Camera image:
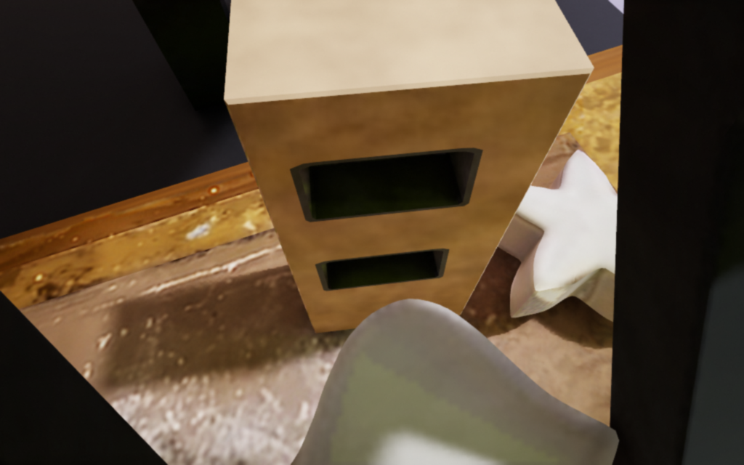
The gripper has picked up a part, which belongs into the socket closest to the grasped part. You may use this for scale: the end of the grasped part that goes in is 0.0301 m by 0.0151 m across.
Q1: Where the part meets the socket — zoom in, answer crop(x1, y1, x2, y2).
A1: crop(100, 5, 560, 465)
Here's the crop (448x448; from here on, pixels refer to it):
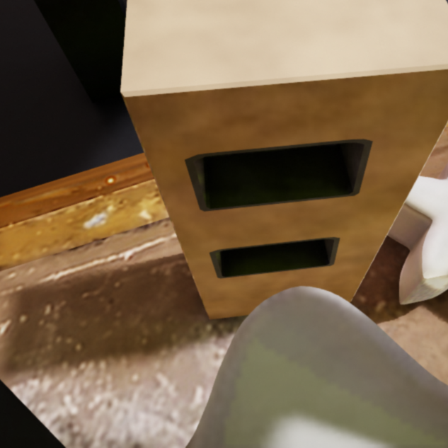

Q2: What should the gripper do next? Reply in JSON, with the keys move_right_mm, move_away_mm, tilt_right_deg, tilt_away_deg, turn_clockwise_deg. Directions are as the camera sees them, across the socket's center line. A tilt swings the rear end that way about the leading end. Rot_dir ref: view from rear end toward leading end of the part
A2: {"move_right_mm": -0.2, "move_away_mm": 1.6, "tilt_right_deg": 1, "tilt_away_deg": 0, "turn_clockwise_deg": 16}
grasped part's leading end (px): [303, 298]
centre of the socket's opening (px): [280, 177]
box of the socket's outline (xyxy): [192, 140, 369, 209]
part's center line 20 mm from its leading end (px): [325, 433]
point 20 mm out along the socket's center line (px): [297, 268]
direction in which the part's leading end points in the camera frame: [-0.11, -0.86, 0.50]
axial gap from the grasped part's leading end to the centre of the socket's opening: 26 mm
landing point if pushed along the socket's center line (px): [280, 172]
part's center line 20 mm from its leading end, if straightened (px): [327, 433]
